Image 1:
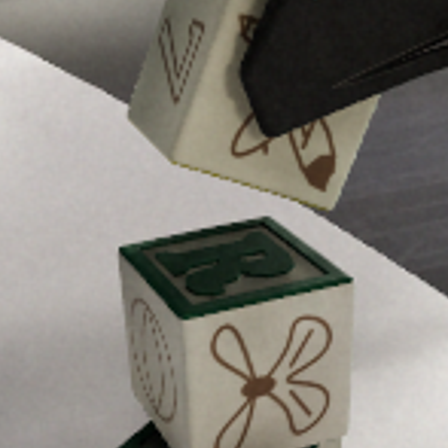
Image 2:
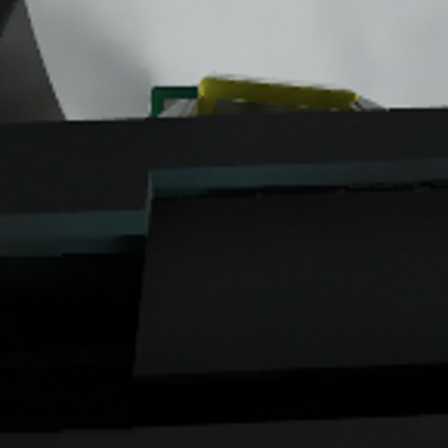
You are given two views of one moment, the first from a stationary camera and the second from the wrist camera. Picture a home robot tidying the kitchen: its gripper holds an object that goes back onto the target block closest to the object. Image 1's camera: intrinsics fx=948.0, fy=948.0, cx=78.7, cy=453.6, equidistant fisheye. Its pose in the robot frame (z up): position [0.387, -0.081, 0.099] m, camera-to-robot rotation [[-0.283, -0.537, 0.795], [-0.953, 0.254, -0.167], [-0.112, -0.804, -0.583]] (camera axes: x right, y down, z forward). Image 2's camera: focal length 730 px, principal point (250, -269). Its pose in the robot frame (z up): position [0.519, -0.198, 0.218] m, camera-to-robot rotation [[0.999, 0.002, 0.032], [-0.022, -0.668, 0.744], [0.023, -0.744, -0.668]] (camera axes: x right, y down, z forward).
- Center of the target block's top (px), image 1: (231, 259)
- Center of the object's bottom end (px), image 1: (224, 163)
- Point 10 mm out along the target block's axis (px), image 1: (228, 201)
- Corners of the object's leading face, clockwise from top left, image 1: (122, 118), (268, 162), (334, 215), (167, 164)
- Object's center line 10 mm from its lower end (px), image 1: (244, 109)
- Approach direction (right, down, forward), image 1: [0.11, 0.80, 0.58]
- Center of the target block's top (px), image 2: (211, 149)
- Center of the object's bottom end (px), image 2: (269, 154)
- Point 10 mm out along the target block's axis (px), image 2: (210, 133)
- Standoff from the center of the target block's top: 11.8 mm
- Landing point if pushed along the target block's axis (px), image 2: (266, 173)
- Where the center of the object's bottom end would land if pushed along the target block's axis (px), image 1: (227, 227)

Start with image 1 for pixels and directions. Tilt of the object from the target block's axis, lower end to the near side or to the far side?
Near side

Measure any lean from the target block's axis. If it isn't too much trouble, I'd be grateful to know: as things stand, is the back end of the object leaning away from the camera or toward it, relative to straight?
Away

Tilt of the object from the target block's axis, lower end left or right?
Left

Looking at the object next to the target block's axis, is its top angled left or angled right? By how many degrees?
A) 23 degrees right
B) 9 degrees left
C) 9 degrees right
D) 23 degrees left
A

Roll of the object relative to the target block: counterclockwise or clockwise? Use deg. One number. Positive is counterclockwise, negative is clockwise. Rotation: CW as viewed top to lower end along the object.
-6

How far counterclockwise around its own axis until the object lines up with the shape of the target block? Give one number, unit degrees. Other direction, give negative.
6

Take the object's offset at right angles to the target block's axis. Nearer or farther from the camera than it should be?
farther

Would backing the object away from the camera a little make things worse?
Yes

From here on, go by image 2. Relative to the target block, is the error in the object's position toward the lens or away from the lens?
Toward the lens

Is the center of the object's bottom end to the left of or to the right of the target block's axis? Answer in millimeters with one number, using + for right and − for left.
12.9

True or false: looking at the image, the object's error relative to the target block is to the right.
True
